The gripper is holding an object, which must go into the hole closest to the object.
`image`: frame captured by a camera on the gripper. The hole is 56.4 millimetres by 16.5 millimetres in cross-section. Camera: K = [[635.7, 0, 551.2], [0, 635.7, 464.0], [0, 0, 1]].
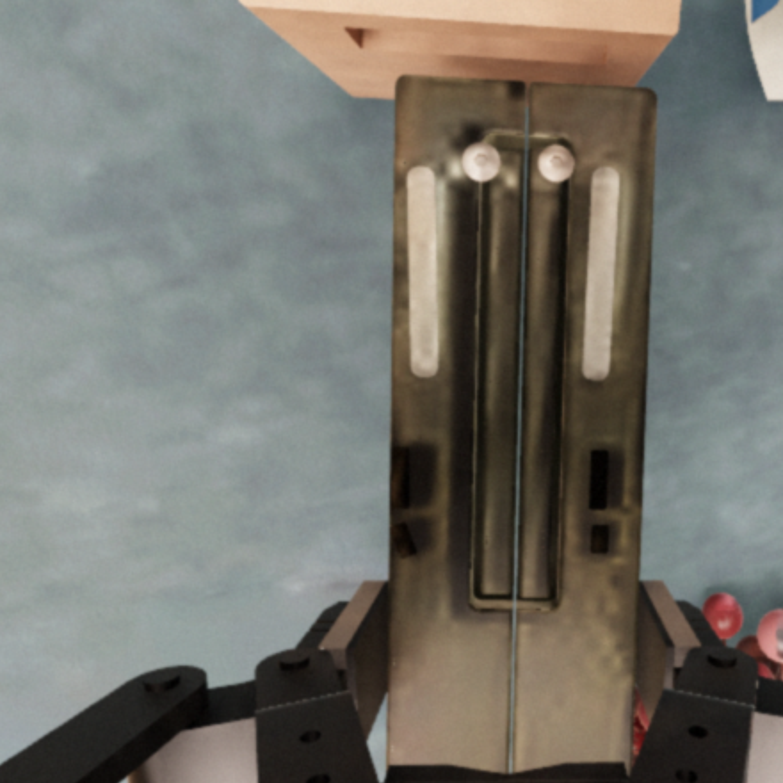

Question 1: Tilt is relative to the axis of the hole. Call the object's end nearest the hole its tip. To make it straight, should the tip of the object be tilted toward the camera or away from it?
The tip should be tilted 16° toward the camera.

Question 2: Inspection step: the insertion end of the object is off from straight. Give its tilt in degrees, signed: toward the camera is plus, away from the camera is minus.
-16°

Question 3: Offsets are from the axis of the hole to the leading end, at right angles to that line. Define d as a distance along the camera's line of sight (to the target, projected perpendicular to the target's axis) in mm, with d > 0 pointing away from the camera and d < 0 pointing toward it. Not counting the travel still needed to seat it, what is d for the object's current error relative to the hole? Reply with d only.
-3

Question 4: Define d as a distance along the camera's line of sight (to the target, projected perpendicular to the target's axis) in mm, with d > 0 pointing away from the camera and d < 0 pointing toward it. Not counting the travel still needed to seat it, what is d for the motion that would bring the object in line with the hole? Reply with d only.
3

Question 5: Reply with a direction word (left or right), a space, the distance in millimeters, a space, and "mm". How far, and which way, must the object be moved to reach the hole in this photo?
left 10 mm

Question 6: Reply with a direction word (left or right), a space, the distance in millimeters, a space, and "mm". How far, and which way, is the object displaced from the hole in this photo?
right 10 mm

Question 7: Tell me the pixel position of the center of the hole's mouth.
(482, 47)

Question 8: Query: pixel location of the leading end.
(527, 98)

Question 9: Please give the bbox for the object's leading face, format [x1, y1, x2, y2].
[394, 71, 659, 121]

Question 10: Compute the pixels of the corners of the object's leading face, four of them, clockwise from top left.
(394, 71), (659, 86), (644, 121), (407, 108)

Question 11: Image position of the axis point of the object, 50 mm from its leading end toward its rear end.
(521, 325)

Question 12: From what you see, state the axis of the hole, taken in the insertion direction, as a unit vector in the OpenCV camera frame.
[0.04, -0.94, -0.34]

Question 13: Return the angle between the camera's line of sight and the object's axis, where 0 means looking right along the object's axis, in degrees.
64°

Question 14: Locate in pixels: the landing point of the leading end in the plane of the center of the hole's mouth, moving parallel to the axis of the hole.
(529, 47)

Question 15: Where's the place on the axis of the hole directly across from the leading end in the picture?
(482, 97)

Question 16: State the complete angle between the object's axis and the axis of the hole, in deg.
16°
